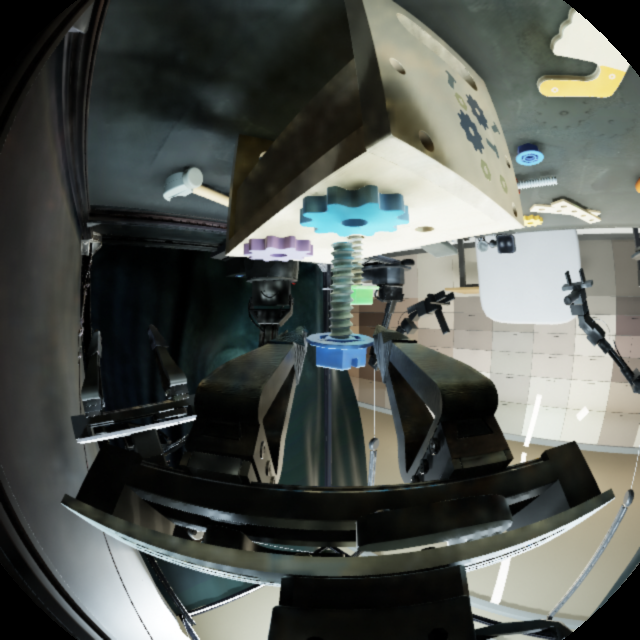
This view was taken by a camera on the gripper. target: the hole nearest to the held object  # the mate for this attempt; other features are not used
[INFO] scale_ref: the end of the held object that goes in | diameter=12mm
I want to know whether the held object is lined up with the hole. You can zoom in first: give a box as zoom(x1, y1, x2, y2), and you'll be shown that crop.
zoom(270, 200, 420, 350)
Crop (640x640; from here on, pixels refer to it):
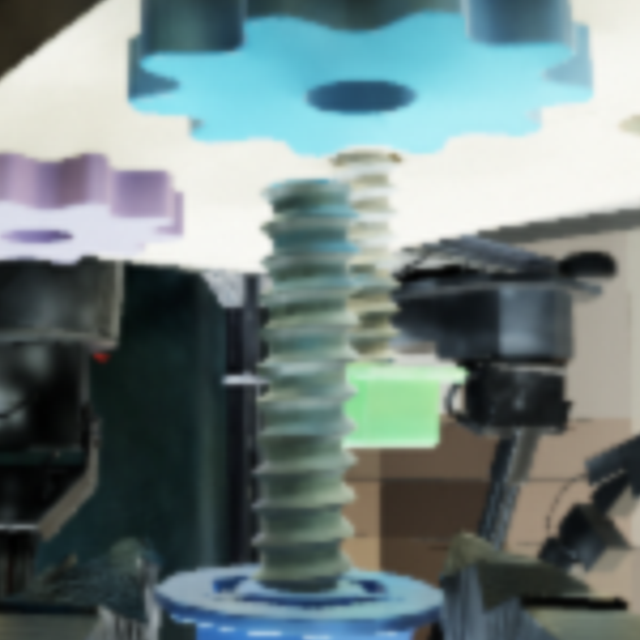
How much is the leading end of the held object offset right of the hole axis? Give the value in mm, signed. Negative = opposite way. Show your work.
Leading end at (306, 183), hole at (360, 98)
Gap along the axis ≈ 10.0 mm
Pushed straight in, it lands at (304, 100)
Its miss has a component of 55.8 px left
Scale that way ≈ 8.65 px/mm
Offset = 55.8 / 8.65 = 6.5 mm
Final answer: -6.5
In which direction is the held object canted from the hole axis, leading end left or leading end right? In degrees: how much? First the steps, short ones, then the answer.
Leading end at (306, 183)
50 mm back along its center line: (295, 615)
If it were straight, that would be at (312, 621)
The difference has a component of 17.3 px left
At about 8.69 px/mm, that's 17.3 / 8.69 = 2.0 mm
Its rear end leans asin(2.0 / 50) = 2° that way, so its leading end points right
Final answer: right, 2°
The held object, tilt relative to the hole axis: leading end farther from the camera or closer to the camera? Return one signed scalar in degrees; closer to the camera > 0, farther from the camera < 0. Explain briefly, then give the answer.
If it were straight, the held object would be seen about 76° from end-on
It's seen about 81° from end-on
Its rear end leans 81 - 76 = 5° farther from the camera, so its leading end points closer to the camera
Final answer: 5
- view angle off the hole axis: 72°
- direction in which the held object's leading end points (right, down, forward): [0.02, -0.99, -0.12]
